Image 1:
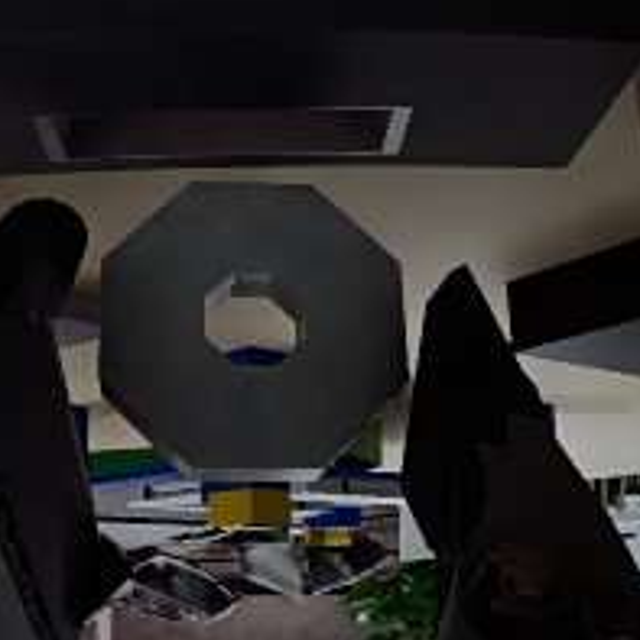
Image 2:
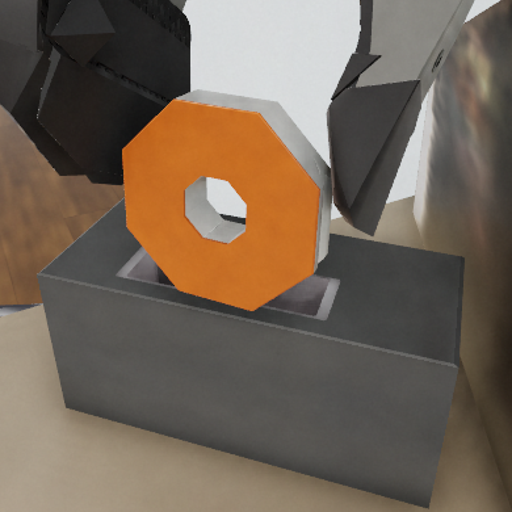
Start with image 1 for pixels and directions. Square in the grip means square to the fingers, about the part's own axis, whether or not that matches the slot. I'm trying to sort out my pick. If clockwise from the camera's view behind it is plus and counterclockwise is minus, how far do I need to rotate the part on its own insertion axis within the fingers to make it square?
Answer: -6°
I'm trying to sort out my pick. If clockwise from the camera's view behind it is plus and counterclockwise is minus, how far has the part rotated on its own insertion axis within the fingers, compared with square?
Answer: 6°
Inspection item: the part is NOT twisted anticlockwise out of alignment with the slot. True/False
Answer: True
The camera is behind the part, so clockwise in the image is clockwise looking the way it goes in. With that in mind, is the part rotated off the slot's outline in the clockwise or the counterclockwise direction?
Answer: It's rotated off in the clockwise direction.
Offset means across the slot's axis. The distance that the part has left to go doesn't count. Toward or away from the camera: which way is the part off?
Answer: Away from the camera
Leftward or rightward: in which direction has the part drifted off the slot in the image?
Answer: Rightward
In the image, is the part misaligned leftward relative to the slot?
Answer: No
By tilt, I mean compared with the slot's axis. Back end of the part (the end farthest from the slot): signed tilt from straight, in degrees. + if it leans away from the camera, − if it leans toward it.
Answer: -5°
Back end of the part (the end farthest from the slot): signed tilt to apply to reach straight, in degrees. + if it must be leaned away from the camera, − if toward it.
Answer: 5°
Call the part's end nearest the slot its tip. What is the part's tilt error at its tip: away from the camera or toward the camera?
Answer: The tip is off by 5° away from the camera.
